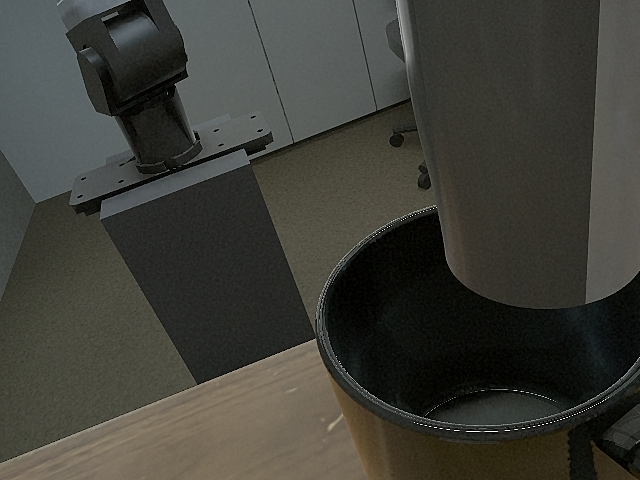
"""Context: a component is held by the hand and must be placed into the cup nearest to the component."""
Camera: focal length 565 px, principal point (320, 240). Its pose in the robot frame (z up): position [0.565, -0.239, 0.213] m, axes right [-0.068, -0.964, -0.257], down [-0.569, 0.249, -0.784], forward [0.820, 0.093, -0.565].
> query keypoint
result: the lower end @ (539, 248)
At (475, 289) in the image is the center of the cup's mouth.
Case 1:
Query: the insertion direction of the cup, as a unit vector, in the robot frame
[0.00, 0.00, -1.00]
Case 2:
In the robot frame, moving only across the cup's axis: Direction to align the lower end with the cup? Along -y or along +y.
+y
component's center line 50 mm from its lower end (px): (536, 50)
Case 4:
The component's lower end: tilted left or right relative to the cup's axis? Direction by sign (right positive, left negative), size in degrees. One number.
-1
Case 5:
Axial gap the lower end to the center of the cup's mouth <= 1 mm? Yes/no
no
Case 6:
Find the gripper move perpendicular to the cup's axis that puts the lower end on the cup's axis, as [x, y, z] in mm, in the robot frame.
[5.2, 15.8, 0.0]
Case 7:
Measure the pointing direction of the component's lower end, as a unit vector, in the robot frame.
[-0.01, 0.03, -1.00]
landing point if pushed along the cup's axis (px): (541, 287)
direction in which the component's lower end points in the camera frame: [0.23, 0.80, 0.56]
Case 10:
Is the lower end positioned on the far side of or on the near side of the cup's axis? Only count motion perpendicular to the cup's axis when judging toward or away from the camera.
near side
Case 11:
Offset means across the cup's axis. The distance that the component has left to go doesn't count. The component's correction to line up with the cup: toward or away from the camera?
Away
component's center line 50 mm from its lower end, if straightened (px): (530, 53)
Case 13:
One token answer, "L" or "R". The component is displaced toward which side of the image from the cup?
R
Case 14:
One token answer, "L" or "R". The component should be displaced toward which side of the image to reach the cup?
L
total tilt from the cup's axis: 2°
